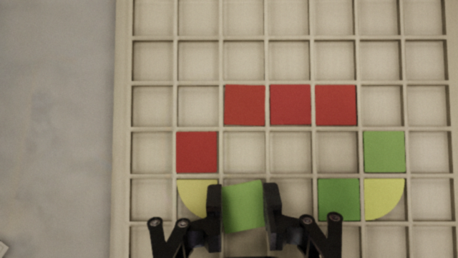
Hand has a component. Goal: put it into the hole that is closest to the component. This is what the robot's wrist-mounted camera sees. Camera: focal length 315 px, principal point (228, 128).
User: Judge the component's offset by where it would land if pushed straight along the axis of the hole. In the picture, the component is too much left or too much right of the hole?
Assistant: Too much left
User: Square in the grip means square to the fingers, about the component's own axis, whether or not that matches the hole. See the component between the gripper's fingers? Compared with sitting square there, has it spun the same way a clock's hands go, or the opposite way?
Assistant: It has spun the opposite way to a clock's hands, by 10°.
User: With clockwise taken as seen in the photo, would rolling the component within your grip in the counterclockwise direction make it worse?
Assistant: Yes
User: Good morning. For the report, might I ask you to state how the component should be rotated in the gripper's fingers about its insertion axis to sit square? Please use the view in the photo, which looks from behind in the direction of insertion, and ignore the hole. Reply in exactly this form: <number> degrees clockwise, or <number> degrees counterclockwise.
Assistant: 10 degrees clockwise
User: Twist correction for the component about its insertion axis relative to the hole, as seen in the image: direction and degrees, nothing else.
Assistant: clockwise 11°
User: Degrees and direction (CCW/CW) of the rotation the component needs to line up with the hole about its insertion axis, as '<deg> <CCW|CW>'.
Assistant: 11 CW
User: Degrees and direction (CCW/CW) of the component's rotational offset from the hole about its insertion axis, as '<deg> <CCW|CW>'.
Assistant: 11 CCW
